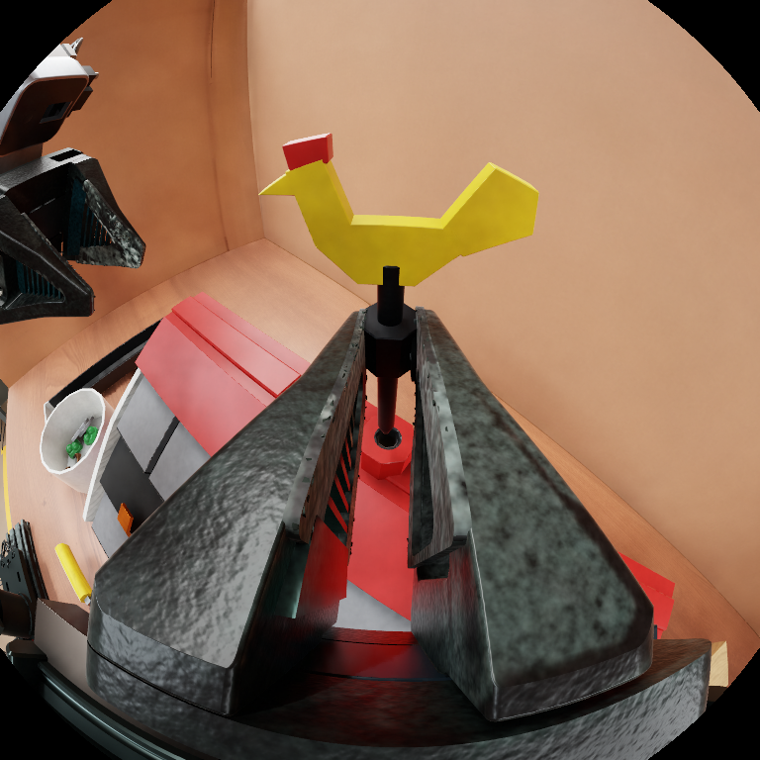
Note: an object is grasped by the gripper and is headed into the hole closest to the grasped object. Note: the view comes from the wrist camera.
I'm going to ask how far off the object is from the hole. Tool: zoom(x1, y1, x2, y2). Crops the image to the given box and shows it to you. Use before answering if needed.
zoom(330, 390, 430, 490)
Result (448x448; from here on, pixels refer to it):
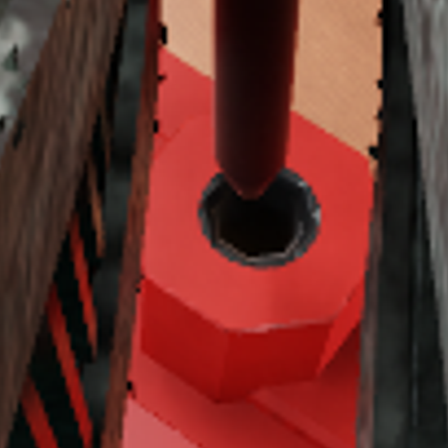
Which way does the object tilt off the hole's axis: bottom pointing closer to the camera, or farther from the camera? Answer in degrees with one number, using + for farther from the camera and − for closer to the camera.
1
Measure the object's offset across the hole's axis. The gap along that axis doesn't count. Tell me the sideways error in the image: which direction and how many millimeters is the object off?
Left, 1.3 mm
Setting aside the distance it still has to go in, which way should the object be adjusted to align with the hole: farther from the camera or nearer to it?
Farther
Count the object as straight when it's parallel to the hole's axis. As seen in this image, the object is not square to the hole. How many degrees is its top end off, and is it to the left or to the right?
4 degrees, to the left
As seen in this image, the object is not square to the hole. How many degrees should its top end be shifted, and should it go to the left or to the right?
4 degrees, to the right
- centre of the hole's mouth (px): (259, 213)
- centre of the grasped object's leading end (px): (249, 186)
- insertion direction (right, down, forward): [-0.07, 0.62, 0.78]
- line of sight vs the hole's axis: 29°
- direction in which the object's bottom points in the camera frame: [0.00, 0.62, 0.78]
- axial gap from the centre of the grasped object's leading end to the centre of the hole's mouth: 8.0 mm
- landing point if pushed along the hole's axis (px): (241, 231)
